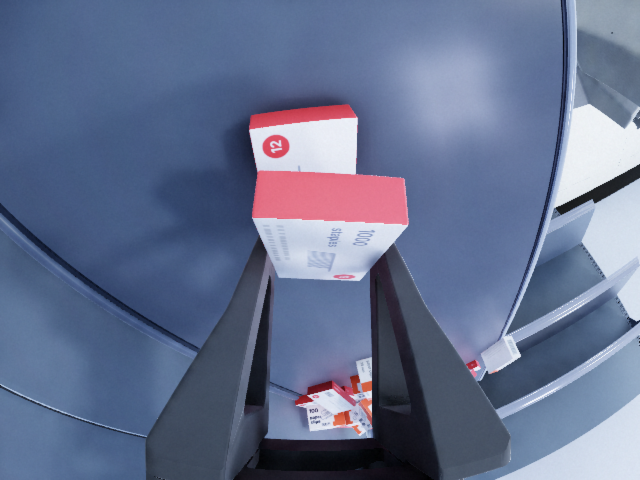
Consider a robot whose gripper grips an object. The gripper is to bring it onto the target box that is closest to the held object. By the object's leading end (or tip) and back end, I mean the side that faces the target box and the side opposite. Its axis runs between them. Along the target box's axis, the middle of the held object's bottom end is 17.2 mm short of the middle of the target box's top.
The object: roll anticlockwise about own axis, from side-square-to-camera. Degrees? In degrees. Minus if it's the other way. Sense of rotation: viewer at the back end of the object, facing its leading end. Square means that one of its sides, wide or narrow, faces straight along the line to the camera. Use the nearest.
-3

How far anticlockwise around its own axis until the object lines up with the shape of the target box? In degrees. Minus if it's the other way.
4

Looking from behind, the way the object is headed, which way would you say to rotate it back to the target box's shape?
Counterclockwise.

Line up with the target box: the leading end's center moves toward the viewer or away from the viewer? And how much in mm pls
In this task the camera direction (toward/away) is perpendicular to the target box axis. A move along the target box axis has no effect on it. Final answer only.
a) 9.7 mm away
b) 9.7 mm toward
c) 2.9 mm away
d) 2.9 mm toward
c

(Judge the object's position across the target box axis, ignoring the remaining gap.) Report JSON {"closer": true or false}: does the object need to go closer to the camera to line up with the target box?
{"closer": false}

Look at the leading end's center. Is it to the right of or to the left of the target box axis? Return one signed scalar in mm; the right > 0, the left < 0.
3.4

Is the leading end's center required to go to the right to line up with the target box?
No

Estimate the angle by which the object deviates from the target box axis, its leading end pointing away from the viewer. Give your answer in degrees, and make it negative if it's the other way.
-24

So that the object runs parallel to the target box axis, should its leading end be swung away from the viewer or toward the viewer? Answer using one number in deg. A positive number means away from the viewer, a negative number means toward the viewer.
24
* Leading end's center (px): (324, 223)
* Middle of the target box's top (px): (310, 201)
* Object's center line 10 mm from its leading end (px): (323, 251)
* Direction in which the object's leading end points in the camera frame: [0.03, -0.95, 0.32]
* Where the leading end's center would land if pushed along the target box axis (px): (317, 193)
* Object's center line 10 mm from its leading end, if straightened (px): (329, 245)
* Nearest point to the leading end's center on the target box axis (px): (316, 231)
